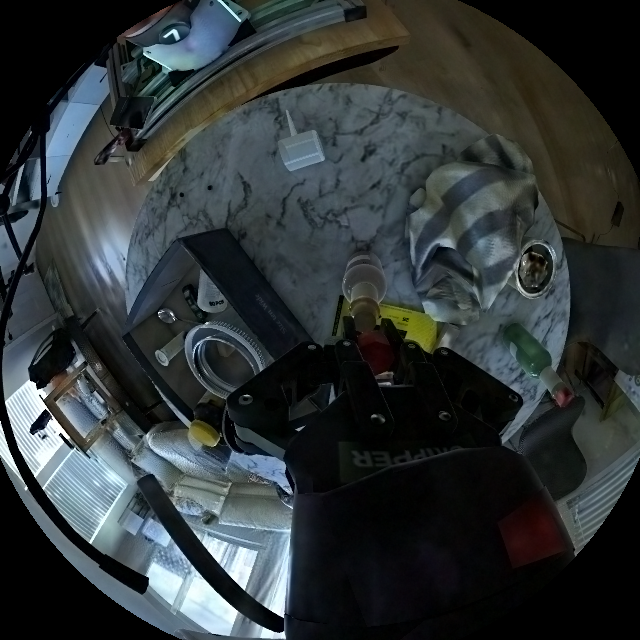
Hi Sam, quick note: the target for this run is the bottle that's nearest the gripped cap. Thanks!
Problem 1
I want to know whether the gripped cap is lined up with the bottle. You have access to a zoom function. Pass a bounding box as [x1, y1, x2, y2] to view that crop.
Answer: [310, 310, 410, 410]
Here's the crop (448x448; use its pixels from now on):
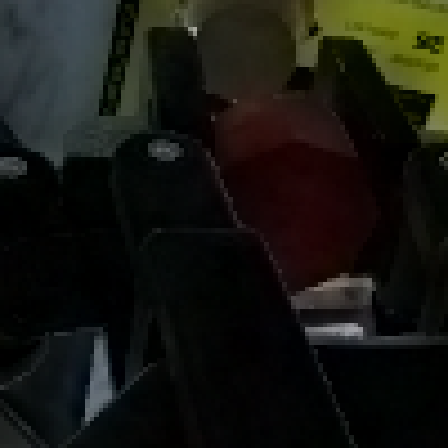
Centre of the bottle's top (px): (243, 55)
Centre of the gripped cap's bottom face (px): (271, 167)
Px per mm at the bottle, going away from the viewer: 5.3
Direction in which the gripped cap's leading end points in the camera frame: [0.01, -0.38, 0.92]
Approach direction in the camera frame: [0.17, -0.44, 0.88]
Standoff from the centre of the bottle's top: 34 mm
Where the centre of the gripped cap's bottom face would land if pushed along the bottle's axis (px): (269, 59)
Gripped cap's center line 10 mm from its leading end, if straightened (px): (272, 208)
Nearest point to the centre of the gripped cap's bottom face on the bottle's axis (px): (240, 162)
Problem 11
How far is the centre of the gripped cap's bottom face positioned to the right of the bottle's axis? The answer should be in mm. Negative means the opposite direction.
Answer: 4
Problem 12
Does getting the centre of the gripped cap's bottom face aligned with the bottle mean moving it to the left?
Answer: Yes
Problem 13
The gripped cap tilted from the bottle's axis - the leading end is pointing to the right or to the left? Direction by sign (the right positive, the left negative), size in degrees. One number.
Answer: -9.4
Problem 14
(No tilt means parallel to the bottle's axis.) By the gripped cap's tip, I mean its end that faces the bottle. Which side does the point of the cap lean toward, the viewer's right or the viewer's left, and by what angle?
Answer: The viewer's left, 9.4°
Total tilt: 9.9°
